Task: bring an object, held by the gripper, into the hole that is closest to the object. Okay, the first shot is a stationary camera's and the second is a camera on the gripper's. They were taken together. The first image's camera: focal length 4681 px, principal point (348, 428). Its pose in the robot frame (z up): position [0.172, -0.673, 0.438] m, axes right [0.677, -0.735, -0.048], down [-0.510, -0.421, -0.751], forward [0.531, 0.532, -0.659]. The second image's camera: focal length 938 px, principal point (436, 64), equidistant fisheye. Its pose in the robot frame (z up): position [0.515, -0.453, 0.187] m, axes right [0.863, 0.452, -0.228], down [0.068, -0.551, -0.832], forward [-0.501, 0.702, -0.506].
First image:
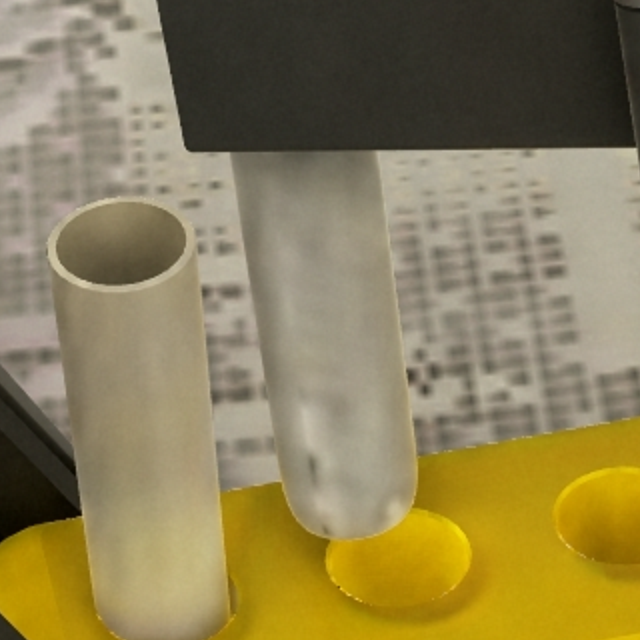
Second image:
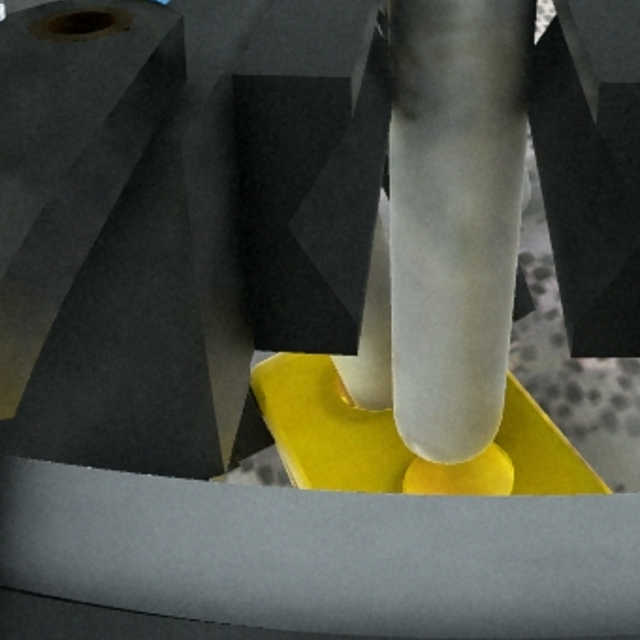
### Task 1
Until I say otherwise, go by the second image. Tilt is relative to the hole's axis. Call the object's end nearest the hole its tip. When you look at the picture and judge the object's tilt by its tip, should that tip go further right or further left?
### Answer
The tip should go further right.

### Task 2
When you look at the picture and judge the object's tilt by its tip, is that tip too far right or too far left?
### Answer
The tip is too far left.

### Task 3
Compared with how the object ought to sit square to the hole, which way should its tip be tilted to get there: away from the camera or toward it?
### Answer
Away from the camera

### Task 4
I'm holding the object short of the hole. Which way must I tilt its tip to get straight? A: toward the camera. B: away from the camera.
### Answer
B

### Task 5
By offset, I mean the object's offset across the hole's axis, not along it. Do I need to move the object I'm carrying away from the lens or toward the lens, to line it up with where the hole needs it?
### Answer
I need to move it toward the lens.

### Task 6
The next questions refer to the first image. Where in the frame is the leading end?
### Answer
(356, 521)

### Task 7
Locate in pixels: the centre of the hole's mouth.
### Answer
(398, 556)

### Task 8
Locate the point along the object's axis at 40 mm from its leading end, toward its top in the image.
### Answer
(311, 203)

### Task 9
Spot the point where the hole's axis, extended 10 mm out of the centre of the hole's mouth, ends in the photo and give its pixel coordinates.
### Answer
(394, 492)

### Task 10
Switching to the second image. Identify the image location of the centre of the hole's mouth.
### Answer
(457, 481)

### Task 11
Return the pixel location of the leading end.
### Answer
(447, 438)

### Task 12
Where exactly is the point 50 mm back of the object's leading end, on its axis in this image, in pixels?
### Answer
(458, 141)

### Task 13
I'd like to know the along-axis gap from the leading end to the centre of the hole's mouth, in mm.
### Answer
5 mm

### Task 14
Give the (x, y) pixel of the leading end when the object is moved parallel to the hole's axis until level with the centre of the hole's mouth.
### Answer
(454, 456)

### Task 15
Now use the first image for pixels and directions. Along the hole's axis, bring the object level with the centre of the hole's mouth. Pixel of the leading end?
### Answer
(358, 553)
